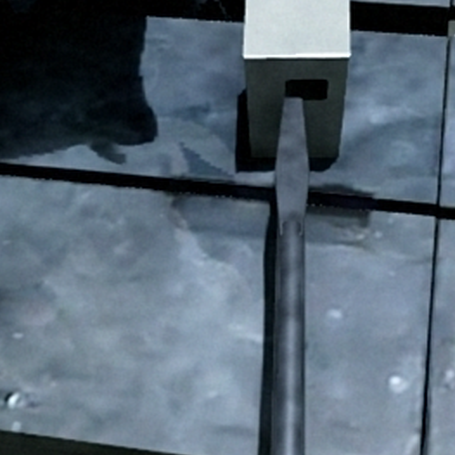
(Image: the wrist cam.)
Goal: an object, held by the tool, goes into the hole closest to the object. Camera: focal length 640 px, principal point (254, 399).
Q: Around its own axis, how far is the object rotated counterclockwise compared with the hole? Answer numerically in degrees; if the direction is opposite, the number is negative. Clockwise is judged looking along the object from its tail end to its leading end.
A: -1
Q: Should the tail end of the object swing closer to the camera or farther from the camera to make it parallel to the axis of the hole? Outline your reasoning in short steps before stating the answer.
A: If it were straight, the object would be seen about 44° from end-on
It's seen about 37° from end-on
Its tail end leans 44 - 37 = 7° closer to the camera, so its leading end points farther from the camera
Final answer: farther
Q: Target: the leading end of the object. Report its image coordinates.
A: (292, 98)
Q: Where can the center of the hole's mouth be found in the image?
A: (306, 89)
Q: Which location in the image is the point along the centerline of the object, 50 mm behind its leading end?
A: (291, 235)
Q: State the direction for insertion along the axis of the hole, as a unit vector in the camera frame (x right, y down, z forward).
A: [0.04, -0.93, 0.36]
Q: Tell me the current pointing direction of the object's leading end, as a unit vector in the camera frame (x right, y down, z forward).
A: [0.04, -0.88, 0.46]
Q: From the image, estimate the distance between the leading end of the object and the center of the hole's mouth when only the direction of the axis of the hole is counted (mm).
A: 3.3 mm
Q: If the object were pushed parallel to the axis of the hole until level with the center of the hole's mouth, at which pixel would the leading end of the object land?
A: (293, 90)
